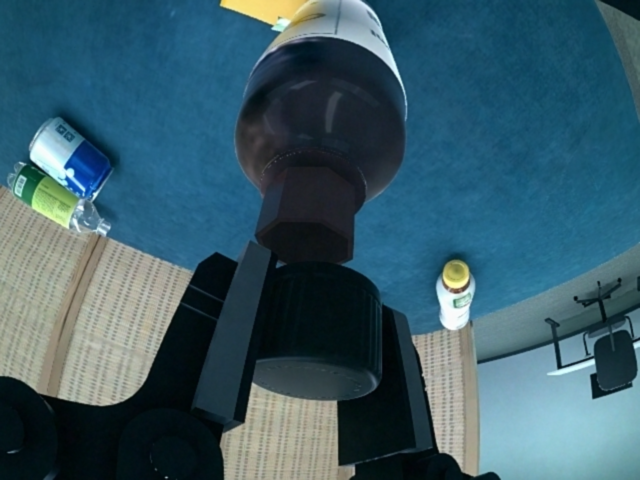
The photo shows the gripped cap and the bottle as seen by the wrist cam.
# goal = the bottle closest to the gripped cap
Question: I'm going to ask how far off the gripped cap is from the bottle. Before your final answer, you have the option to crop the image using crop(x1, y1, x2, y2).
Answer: crop(190, 140, 460, 410)
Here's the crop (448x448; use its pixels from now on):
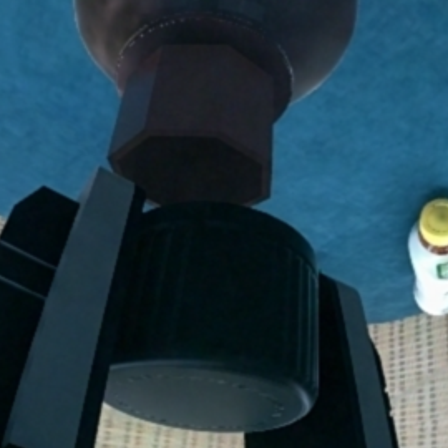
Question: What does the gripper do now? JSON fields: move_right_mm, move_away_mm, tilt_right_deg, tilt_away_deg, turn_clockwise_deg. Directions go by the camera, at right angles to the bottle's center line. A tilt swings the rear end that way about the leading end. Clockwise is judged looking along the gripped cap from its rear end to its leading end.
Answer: {"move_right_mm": -4.6, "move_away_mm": -4.1, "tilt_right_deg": 2, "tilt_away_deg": 12, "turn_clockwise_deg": 0}
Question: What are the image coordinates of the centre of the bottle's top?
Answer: (191, 179)
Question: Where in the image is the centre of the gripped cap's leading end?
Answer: (212, 272)
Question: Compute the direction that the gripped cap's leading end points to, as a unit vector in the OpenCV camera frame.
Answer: [0.10, -0.70, 0.71]
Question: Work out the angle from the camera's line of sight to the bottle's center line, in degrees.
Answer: 58
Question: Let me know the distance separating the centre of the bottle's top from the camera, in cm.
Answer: 7.0 cm
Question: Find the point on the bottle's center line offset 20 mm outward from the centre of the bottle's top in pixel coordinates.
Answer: (173, 311)
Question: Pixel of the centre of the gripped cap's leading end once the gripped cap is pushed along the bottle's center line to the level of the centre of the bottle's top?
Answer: (220, 197)
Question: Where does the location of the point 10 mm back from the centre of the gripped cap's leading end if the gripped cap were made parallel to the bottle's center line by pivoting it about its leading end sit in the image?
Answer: (205, 340)
